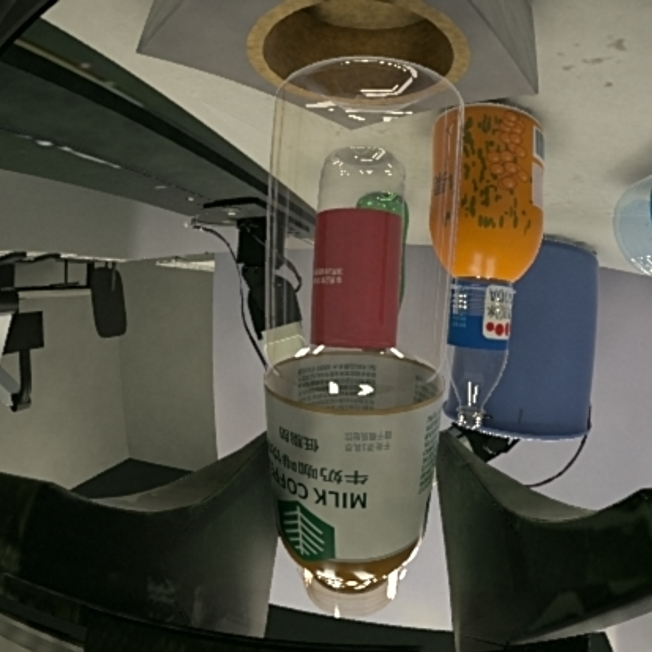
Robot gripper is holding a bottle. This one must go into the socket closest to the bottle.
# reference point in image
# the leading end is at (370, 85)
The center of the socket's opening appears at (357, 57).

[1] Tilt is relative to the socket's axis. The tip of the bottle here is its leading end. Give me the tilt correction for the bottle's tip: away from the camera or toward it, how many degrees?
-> Away from the camera, 8.5°

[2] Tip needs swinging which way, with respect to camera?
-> Away from the camera.

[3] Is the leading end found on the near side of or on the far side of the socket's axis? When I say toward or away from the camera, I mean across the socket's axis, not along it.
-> Near side

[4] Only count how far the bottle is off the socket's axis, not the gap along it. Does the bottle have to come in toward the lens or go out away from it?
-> out

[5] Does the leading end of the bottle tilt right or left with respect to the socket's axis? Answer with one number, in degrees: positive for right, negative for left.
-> -0.7

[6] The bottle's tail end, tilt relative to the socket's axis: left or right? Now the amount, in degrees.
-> Right, 0.7 deg
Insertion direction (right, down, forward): [0.06, -0.97, -0.24]
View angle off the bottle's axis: 67.3 deg
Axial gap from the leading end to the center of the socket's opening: 12.9 mm
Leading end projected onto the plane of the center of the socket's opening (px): (373, 50)
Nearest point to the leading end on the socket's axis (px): (354, 91)
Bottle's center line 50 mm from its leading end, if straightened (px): (358, 256)
